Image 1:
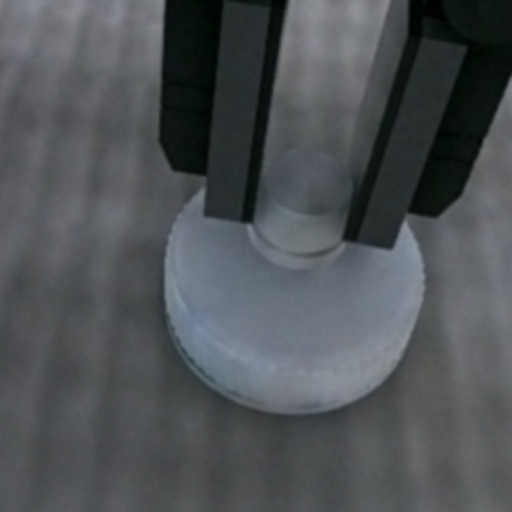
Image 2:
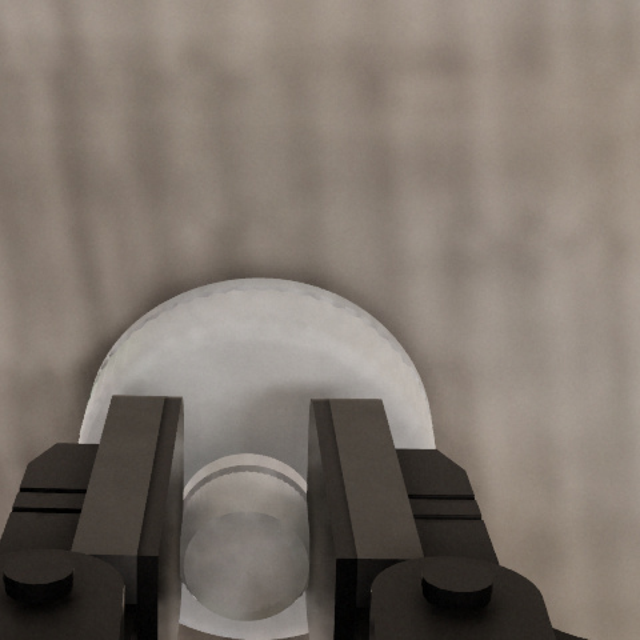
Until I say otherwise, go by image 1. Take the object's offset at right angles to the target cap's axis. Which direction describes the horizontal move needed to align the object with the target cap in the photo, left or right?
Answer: Right

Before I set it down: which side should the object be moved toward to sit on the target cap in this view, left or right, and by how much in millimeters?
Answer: Right, 0.6 millimeters

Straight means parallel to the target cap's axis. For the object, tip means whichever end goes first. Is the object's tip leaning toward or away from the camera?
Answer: It's leaning toward the camera.

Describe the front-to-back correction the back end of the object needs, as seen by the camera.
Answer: Leaning toward the camera

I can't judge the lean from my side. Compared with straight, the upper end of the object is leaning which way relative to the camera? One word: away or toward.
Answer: away
